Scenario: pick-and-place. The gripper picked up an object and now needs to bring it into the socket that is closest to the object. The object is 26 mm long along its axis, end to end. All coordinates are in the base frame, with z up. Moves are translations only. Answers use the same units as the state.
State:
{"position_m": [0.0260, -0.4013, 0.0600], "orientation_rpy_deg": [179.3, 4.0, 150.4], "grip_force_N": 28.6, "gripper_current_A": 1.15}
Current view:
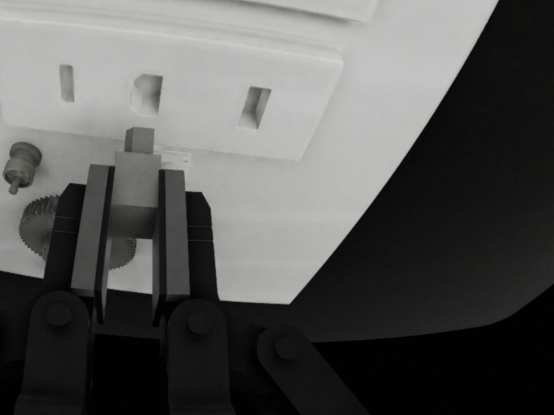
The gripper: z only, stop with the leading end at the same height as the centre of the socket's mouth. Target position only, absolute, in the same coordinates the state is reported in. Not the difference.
[0.0260, -0.4013, 0.0365]
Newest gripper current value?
1.15 A
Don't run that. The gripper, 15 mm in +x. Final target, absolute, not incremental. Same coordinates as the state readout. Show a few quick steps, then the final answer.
Now at [0.0260, -0.4013, 0.0600]
Move by [0.0150, 0.0000, 0.0000]
x: 0.0260 + 0.0150 = 0.0410
y: -0.4013 + 0.0000 = -0.4013
z: 0.0600 + 0.0000 = 0.0600
So: [0.0410, -0.4013, 0.0600]
